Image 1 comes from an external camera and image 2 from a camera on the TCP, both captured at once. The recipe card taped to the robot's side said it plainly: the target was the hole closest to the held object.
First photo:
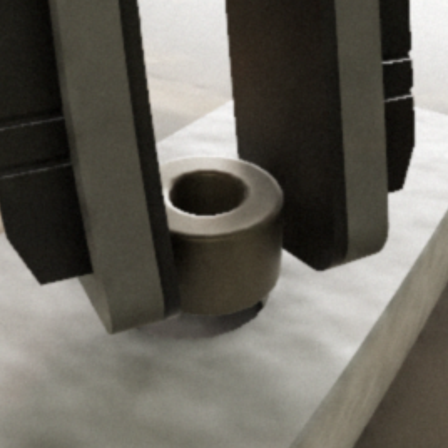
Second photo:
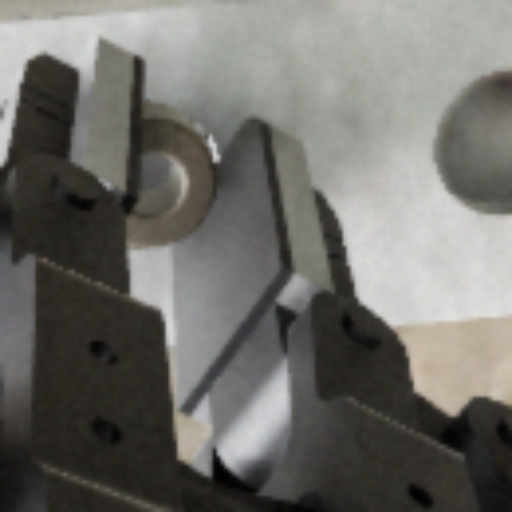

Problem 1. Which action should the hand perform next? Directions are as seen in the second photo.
Shift the held object 2.9 mm away from the viewer. Then push it straight in.
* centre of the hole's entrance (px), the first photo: (185,280)
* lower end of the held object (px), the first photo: (207,268)
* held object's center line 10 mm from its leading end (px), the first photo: (205,197)
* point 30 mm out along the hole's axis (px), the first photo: (186,41)
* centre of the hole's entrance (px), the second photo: (144,177)
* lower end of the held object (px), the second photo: (141,162)
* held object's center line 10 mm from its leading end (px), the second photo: (151,183)
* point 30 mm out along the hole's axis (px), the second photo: (167,248)
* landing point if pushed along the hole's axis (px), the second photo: (139,156)
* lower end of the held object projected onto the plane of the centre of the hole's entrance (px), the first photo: (207,287)
